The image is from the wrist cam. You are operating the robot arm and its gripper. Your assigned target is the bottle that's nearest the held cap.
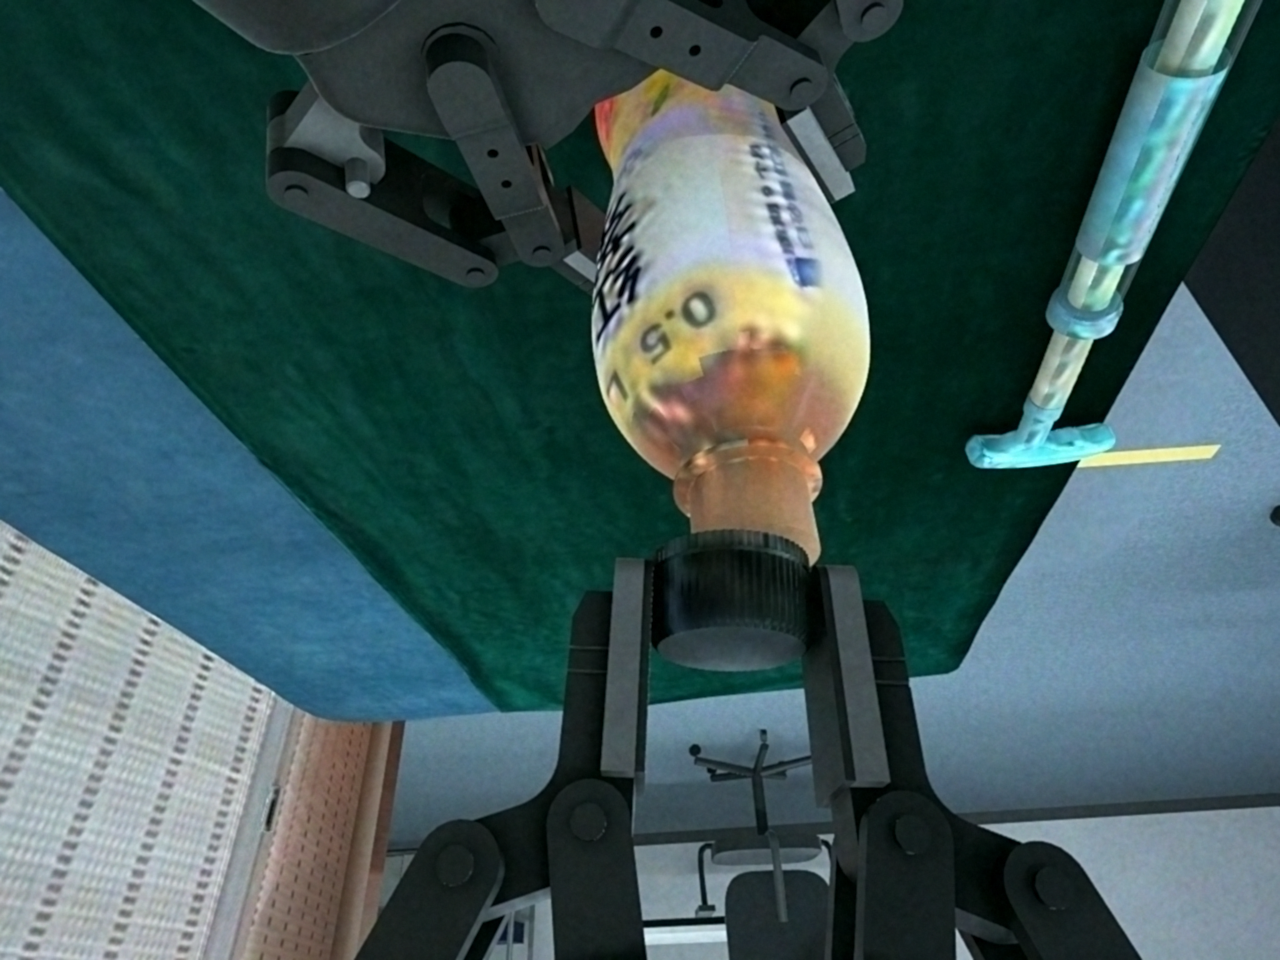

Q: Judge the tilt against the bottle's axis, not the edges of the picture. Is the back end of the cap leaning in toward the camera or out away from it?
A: away

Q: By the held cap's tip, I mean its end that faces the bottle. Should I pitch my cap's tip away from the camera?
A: Yes.

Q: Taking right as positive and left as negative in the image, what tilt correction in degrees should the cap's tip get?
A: -4°

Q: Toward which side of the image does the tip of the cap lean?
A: Right

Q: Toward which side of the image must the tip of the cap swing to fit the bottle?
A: Left

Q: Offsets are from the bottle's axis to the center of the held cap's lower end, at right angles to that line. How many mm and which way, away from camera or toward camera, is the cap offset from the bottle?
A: 3.6 mm toward the camera.

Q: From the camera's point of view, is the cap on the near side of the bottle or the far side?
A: The near side.

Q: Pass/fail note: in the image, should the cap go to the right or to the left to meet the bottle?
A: To the right

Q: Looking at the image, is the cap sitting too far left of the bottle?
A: Yes
